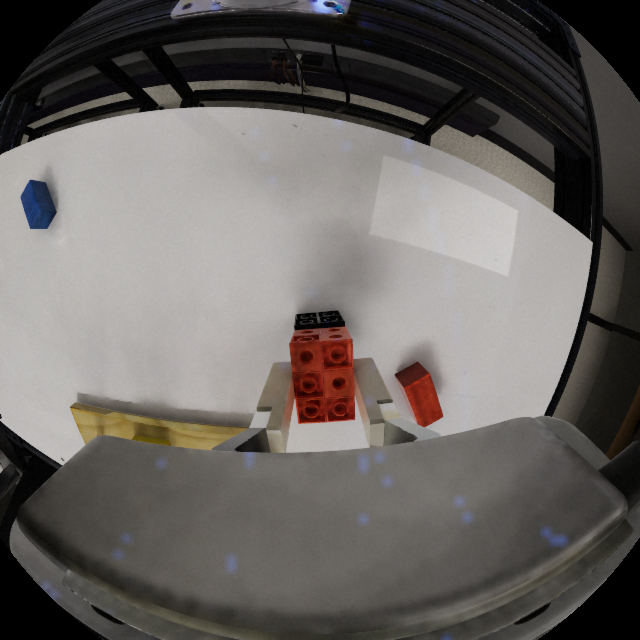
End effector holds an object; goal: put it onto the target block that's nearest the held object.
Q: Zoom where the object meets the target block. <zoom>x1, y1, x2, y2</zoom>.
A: <zoom>260, 250, 410, 400</zoom>
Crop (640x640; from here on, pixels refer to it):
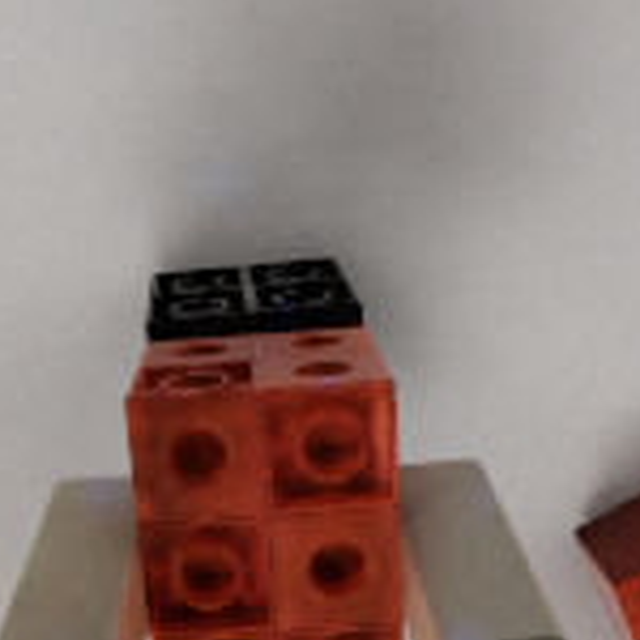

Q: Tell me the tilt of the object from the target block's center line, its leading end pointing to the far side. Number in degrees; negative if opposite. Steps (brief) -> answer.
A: If it were straight, the object would be seen about 24° from end-on
It's seen about 20° from end-on
Its tail end leans 24 - 20 = 4° to the near side, so its leading end points to the far side
Answer: 4

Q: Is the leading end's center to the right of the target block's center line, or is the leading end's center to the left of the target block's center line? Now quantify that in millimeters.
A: Left, 0.6 mm

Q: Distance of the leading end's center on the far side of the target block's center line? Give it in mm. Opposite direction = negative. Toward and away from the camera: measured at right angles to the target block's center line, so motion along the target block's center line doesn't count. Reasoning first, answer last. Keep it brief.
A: Leading end at [268, 488], target block at [267, 461]
Gap along the axis ≈ 5.1 mm
Pushed straight on, it lands at [266, 477]
Its miss has a component of 16.0 px to the far side
Scale that way ≈ 5.0 px/mm
Offset = 16.0 / 5.0 = 3.2 mm
Answer: 3.2

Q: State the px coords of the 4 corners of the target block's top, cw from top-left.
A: [143, 321], [363, 299], [379, 586], [178, 607]

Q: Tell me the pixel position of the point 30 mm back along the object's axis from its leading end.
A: [272, 553]

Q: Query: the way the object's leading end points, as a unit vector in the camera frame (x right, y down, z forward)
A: [-0.01, -0.17, 0.98]
